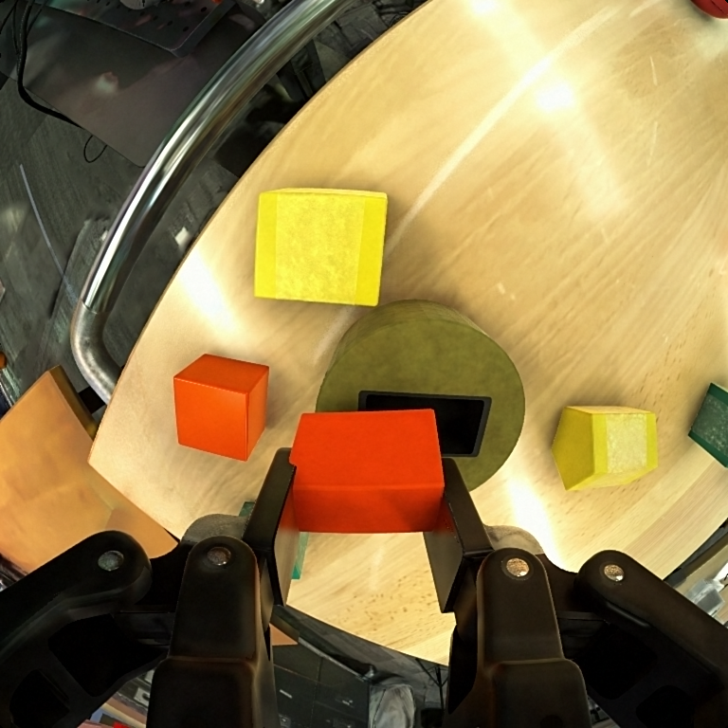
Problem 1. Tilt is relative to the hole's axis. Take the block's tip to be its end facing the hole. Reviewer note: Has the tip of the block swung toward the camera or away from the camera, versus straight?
The tip has swung 17° toward the camera.
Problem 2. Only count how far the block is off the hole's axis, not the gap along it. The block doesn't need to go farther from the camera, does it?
Yes, it does.
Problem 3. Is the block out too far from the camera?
No
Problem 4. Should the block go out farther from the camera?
Yes
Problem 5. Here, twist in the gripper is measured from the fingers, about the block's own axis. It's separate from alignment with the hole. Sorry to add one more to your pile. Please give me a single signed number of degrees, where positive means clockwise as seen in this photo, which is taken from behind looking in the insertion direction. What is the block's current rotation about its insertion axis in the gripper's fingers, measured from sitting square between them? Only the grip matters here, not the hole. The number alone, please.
-9
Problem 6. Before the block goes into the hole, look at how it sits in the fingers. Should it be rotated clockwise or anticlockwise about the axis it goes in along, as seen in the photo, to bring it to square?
It should be rotated clockwise.
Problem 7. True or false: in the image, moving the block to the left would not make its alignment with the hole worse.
False
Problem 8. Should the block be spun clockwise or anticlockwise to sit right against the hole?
clockwise
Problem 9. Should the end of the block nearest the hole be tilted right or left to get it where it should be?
left
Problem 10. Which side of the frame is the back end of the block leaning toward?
Left
